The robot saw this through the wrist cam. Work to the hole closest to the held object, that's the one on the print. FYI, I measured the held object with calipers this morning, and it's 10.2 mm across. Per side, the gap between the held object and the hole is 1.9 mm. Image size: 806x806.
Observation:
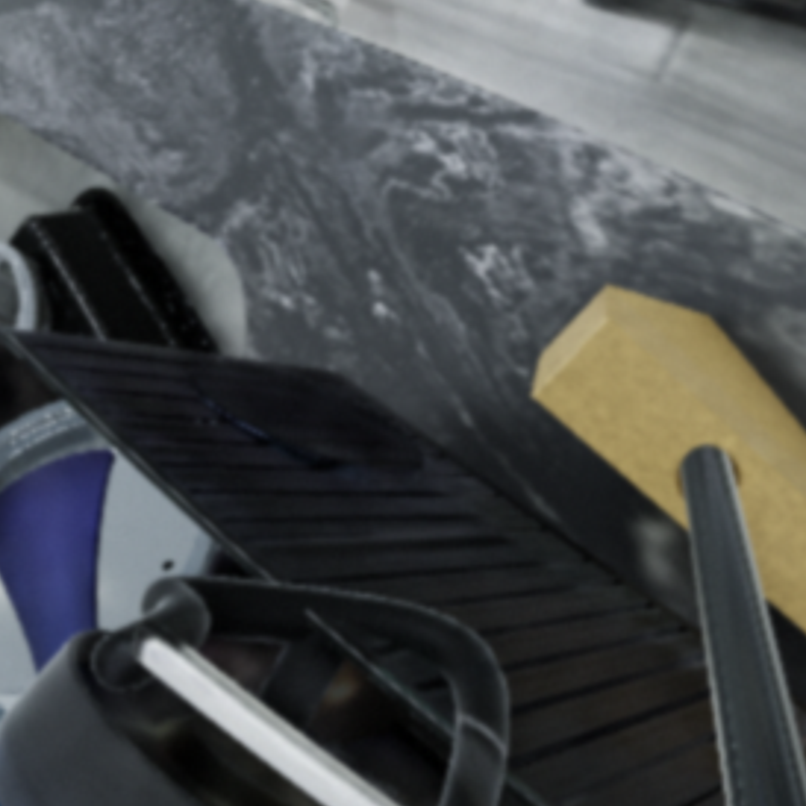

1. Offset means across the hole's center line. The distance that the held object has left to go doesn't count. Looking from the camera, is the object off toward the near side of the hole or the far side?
Near side
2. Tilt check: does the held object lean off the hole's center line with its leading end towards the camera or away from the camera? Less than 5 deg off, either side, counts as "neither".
neither
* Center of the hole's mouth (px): (708, 479)
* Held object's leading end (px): (705, 468)
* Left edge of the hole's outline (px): (676, 485)
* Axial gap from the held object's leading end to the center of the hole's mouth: 11.3 mm
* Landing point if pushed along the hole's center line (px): (702, 449)
